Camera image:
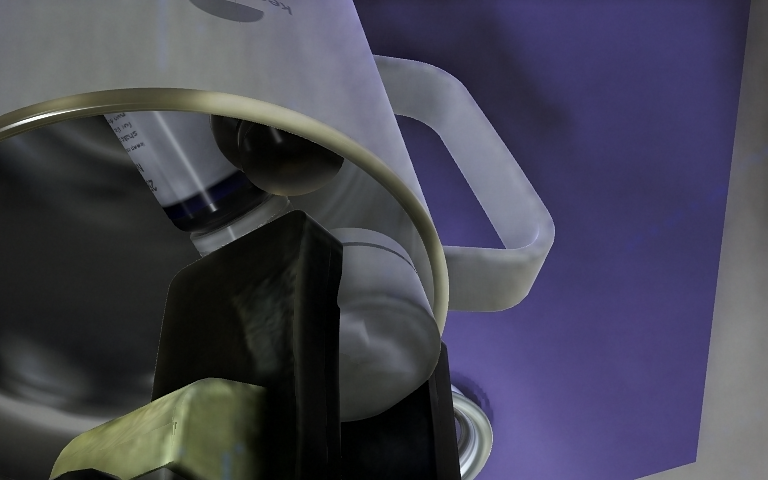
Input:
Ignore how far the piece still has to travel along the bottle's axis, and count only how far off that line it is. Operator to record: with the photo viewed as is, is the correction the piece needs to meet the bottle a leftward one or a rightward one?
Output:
Leftward
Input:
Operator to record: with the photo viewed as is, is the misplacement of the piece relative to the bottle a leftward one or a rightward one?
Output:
Rightward
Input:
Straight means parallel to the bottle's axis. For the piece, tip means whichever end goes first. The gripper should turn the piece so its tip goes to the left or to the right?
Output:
So the tip goes to the right.
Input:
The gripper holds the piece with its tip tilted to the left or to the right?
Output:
The tip is tilted to the left.
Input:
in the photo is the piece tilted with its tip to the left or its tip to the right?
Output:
left
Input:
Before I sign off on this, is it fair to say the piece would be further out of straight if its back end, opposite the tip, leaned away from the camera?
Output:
No
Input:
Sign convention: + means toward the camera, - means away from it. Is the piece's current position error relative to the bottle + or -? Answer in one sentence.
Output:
The error is -.
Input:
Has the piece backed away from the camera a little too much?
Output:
Yes
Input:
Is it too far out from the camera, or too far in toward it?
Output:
Too far out from the camera, 1.7 mm.
